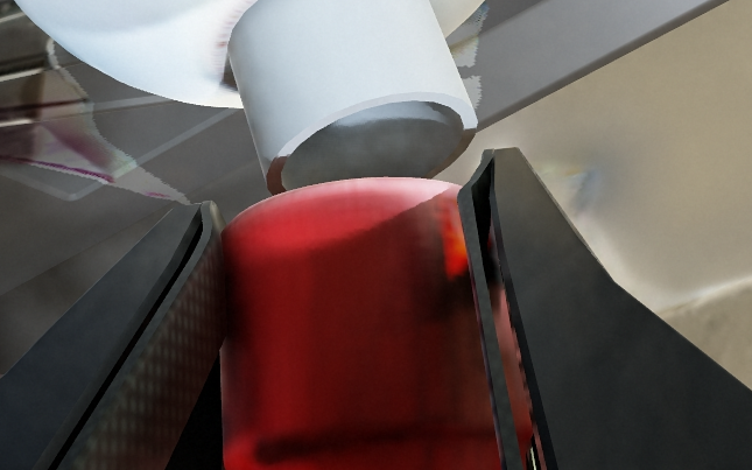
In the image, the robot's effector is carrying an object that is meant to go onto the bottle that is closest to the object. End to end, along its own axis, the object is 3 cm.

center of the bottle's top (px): (373, 155)
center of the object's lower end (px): (361, 225)
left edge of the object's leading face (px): (220, 243)
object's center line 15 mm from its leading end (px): (374, 377)
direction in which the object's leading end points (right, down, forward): [-0.11, -0.90, 0.43]
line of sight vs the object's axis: 71°
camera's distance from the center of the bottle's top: 12.0 cm
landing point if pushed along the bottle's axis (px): (340, 163)
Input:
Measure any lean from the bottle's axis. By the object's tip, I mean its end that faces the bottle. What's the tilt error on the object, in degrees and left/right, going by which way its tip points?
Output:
13° right
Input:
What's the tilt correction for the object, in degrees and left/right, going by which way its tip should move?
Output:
13° left
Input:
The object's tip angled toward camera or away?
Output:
toward
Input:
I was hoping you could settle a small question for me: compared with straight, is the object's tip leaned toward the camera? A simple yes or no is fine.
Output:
Yes
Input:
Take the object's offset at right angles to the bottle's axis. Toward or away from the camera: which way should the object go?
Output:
Away from the camera
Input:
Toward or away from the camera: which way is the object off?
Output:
Toward the camera
